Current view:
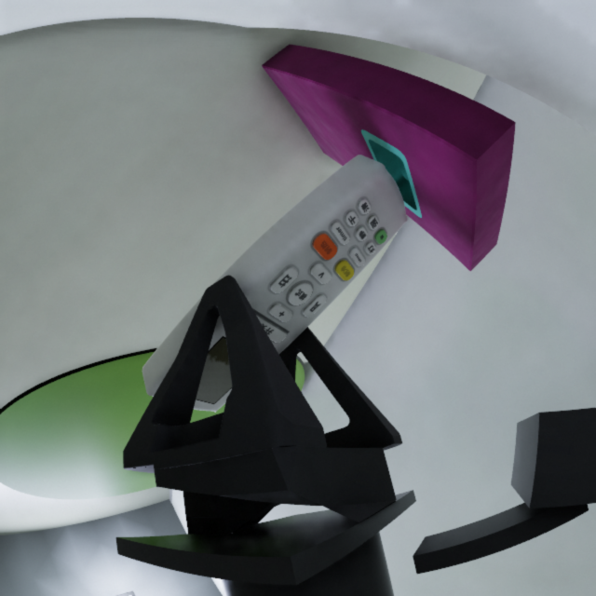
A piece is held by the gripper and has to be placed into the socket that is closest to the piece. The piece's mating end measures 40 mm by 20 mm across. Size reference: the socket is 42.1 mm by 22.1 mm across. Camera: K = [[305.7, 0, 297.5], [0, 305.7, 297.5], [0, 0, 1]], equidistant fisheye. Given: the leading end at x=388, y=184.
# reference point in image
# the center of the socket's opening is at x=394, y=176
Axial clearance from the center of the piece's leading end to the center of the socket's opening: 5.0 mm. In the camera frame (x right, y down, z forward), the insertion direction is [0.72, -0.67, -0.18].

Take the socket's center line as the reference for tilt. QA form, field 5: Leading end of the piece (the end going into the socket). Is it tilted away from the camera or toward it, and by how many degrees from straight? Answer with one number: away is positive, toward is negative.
5°
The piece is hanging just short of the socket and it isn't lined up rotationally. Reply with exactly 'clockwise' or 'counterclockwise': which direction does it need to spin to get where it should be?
clockwise
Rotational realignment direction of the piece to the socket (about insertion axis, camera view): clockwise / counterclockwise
clockwise
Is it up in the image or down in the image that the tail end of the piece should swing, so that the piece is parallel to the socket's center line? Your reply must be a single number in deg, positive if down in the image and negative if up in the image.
-1
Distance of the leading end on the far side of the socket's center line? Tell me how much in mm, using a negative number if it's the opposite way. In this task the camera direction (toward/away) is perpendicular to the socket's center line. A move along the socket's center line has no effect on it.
+0.9
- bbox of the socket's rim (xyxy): [366, 137, 417, 212]
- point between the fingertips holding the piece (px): x=258, y=306
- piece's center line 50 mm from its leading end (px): x=313, y=257
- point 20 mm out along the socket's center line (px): x=365, y=203
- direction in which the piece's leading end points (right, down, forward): [0.71, -0.70, -0.10]
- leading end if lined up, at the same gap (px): x=387, y=183
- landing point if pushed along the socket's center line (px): x=395, y=178
